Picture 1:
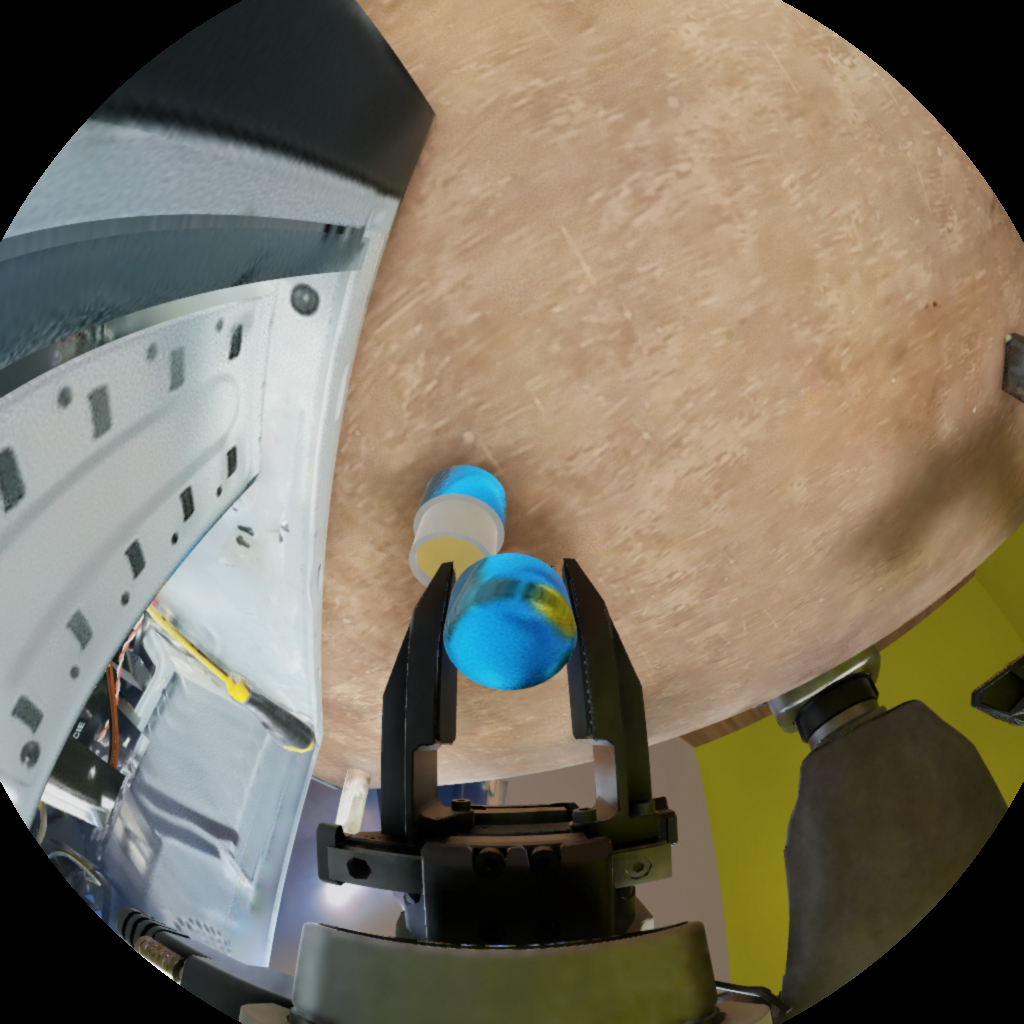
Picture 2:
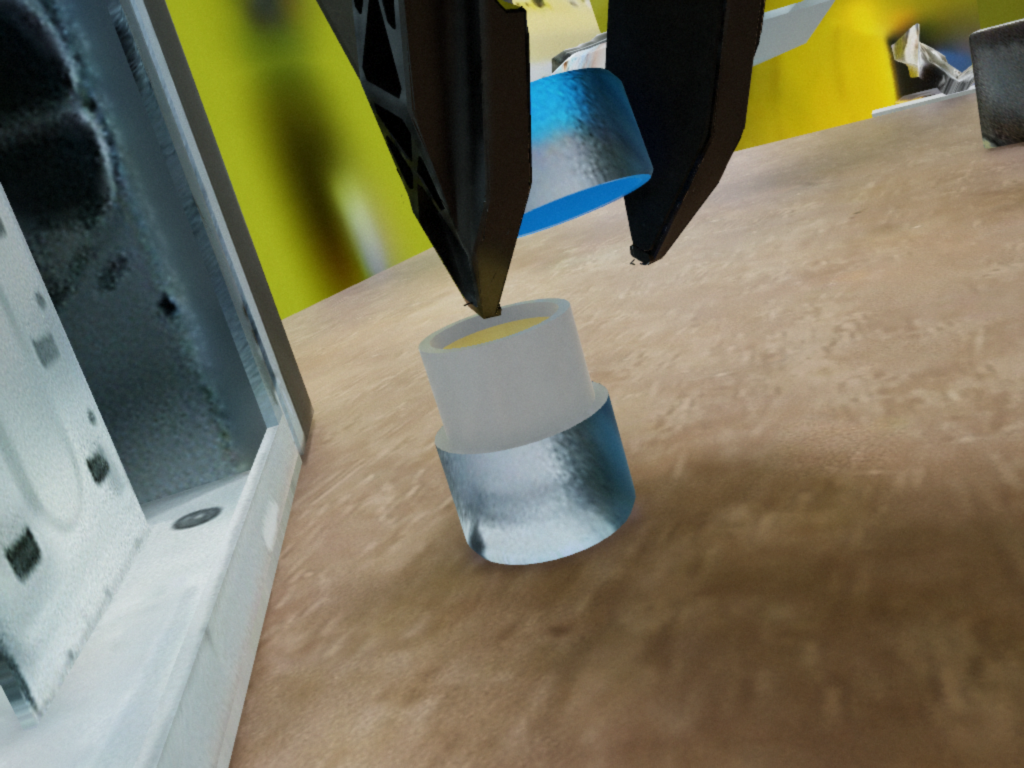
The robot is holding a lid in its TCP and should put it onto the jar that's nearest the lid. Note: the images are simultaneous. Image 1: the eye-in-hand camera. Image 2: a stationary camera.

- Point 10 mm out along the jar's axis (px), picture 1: [446, 588]
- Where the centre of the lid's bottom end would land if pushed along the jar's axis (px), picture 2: [585, 289]
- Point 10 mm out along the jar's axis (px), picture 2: [477, 268]
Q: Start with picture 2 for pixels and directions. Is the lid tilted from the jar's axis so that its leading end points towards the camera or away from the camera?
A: Towards
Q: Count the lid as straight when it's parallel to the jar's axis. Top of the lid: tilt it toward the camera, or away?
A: Toward
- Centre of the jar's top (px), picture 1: [450, 566]
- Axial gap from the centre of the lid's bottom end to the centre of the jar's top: 14 mm
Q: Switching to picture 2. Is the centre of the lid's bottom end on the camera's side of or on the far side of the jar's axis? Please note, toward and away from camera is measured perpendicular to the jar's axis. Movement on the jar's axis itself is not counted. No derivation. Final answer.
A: Far side
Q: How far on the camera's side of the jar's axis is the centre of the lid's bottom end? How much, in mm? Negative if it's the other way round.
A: -8
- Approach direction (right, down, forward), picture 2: [0.27, 0.92, 0.27]
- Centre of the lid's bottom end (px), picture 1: [509, 604]
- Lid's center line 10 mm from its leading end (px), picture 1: [509, 625]
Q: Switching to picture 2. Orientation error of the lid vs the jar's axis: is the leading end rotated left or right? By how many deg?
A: 4 degrees right
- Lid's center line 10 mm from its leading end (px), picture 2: [544, 156]
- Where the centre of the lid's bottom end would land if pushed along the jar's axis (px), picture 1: [510, 570]
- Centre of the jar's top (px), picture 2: [493, 324]
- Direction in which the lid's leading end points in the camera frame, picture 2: [0.34, 0.94, 0.02]
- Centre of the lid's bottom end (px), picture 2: [564, 210]
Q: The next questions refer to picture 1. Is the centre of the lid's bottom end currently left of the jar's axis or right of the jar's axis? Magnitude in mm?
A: 19 mm right
